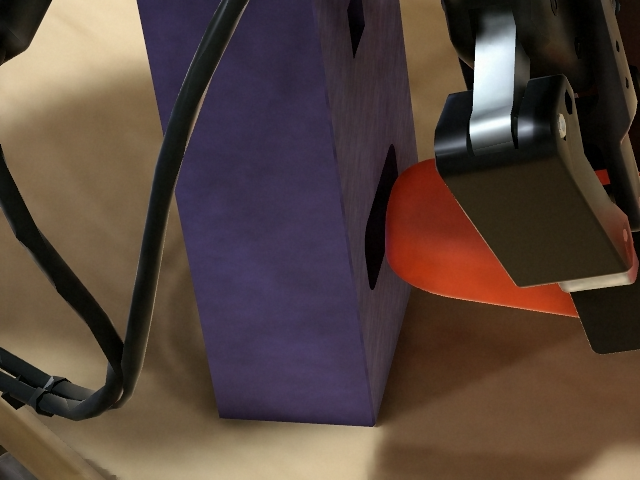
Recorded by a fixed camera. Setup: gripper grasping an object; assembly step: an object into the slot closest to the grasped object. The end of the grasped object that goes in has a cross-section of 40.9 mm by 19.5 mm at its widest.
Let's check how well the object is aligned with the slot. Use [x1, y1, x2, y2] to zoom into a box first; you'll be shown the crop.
[220, 60, 490, 330]
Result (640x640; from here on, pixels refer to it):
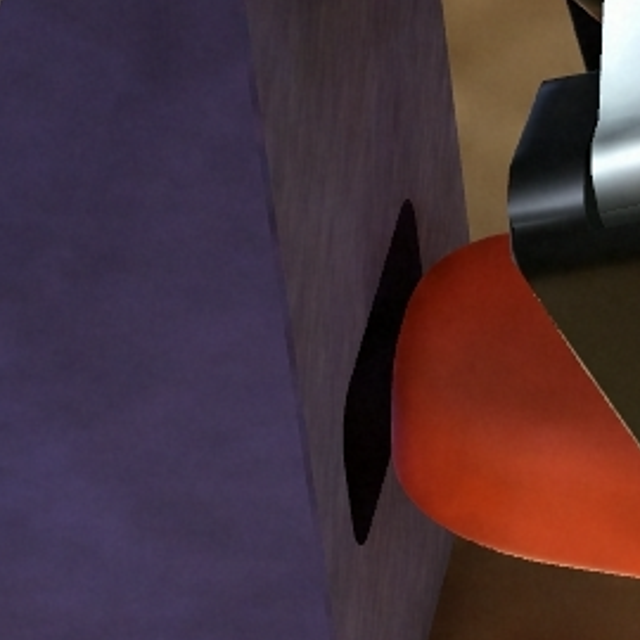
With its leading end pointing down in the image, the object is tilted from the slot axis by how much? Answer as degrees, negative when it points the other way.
-5
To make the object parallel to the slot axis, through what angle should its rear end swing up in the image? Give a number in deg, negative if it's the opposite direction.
5
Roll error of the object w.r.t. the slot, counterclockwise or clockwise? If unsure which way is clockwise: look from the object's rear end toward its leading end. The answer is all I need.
counterclockwise
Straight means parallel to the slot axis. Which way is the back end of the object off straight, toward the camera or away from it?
Away from the camera, by 5°.
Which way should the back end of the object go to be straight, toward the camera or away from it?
Toward the camera, by 5°.
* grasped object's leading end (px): (398, 371)
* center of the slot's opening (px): (384, 369)
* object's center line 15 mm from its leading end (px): (537, 389)
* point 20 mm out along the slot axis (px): (569, 376)
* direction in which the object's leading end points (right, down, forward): [-0.98, -0.13, 0.14]
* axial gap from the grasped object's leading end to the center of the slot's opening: 1.6 mm
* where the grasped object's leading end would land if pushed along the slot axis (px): (384, 370)
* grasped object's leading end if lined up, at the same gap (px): (399, 370)
